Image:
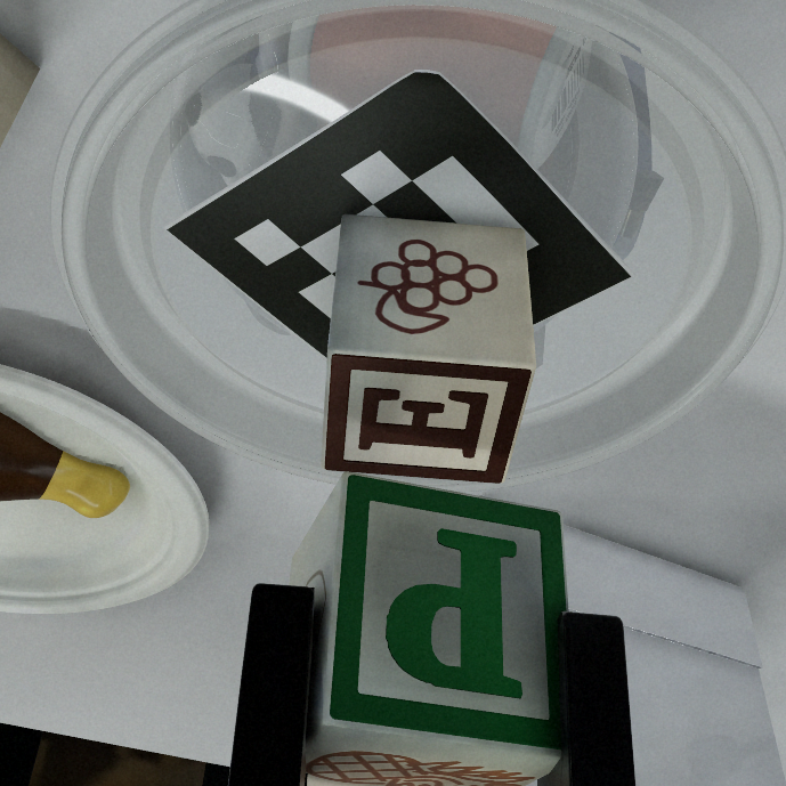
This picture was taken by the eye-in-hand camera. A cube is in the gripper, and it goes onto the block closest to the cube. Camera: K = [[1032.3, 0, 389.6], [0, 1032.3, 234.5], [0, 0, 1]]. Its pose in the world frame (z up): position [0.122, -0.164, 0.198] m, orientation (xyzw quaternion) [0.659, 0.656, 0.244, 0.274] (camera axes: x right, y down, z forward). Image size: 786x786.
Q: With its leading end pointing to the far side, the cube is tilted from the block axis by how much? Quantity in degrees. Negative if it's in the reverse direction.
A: -6.8

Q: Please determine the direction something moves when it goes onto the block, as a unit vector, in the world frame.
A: [0.00, 0.00, -1.00]

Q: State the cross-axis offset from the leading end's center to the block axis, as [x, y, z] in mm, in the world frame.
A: [-0.4, 0.0, 0.0]

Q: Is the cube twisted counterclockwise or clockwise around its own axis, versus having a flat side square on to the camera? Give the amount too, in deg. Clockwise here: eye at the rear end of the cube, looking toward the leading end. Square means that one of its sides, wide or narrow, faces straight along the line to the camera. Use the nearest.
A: clockwise, 17.8°

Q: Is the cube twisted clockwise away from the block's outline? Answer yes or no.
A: Yes

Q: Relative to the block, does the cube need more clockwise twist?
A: No.

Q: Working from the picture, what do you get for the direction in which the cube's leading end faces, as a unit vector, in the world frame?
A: [-0.12, 0.01, -0.99]

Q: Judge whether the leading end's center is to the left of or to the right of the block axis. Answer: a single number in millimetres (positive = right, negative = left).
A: 0.0

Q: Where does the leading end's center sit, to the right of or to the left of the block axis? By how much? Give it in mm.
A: 0.0 mm

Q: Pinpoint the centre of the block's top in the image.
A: (422,423)

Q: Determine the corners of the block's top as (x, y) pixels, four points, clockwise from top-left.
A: (326,350), (538,368), (505,487), (319,473)

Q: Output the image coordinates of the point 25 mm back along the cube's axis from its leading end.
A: (414,730)

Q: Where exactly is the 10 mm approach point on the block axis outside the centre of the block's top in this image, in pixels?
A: (420,481)

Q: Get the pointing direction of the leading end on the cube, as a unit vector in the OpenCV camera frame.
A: [0.05, -0.76, 0.64]

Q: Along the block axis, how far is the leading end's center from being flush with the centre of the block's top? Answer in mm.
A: 18.2 mm

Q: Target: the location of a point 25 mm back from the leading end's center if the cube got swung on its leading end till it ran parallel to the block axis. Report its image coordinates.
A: (416,722)

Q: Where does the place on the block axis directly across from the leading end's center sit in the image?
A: (419,532)

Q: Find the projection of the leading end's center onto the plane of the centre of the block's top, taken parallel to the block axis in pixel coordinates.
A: (422,425)
